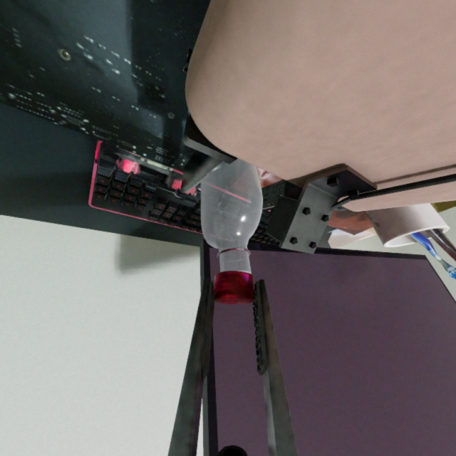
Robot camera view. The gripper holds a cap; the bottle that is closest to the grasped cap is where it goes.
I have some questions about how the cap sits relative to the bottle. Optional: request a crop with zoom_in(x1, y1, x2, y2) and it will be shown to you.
zoom_in(180, 240, 280, 340)
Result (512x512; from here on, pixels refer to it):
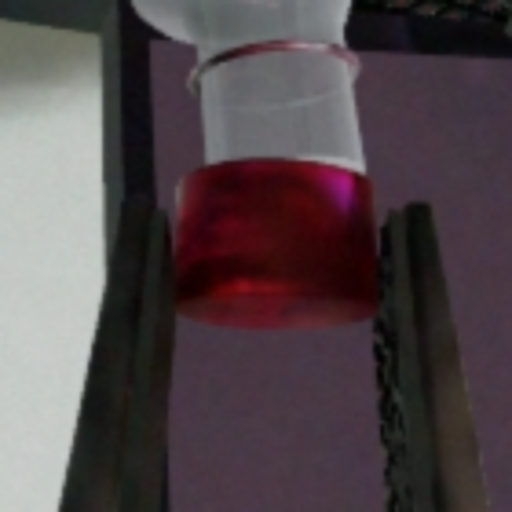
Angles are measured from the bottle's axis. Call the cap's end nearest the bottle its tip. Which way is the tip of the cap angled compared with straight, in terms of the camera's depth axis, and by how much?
Away from the camera, 2°
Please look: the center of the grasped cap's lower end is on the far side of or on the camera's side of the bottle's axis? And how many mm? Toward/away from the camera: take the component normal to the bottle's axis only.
Can't tell exactly from this view: somewhere between 13.0 mm to the camera's side and 3.0 mm to the camera's side. I'd look again from closer, or from another side.
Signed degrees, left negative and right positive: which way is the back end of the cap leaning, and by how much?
-6°
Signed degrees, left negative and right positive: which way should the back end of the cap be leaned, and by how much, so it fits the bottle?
+6°
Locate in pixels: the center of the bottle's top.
[286, 179]
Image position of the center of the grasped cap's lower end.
[274, 189]
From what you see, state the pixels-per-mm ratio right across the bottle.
6.3
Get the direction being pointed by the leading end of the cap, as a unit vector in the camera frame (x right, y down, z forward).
[0.01, -0.85, 0.52]
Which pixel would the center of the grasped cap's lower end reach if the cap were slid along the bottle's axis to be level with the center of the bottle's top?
[272, 172]
